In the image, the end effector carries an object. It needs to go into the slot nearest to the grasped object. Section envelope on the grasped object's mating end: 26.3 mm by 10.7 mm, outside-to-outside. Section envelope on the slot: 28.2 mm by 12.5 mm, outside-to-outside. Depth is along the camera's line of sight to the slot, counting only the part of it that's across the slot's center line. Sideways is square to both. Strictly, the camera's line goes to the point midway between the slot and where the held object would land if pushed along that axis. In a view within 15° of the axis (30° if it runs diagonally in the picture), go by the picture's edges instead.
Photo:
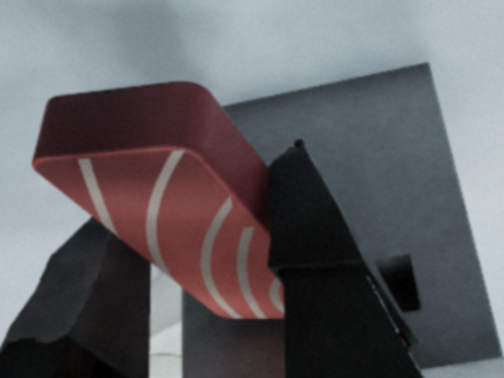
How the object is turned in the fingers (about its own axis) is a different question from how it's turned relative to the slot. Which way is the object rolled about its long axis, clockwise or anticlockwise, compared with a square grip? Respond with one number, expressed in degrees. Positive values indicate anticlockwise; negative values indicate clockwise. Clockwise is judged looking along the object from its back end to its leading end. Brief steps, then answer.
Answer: Across its leading end, its midline runs from (281, 319) to (285, 268)
Square in the fingers, that would run from (285, 318) to (280, 269)
So it's rolled about 10° clockwise
Final answer: -10
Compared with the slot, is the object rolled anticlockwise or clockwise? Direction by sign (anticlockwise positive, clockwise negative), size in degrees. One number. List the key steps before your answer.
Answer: Across its leading end, its midline runs from (281, 319) to (285, 268)
Matched to the slot, that would run from (286, 318) to (280, 269)
So it's rolled about 11° clockwise
Final answer: -11
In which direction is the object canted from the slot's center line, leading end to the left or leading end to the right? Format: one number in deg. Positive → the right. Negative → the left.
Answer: 7
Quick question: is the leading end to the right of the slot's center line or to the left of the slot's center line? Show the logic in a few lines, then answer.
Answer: Leading end at (283, 293), slot at (347, 292)
Gap along the axis ≈ 4.6 mm
Pushed straight in, it lands at (288, 303)
Its miss has a component of 58.1 px to the left
Scale that way ≈ 4.78 px/mm
Offset = 58.1 / 4.78 = 12.2 mm
Final answer: Left
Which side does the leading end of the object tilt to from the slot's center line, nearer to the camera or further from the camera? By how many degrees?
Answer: Further, 4°
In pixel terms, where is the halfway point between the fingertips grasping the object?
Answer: (206, 180)
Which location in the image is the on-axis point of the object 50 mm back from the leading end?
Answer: (184, 194)
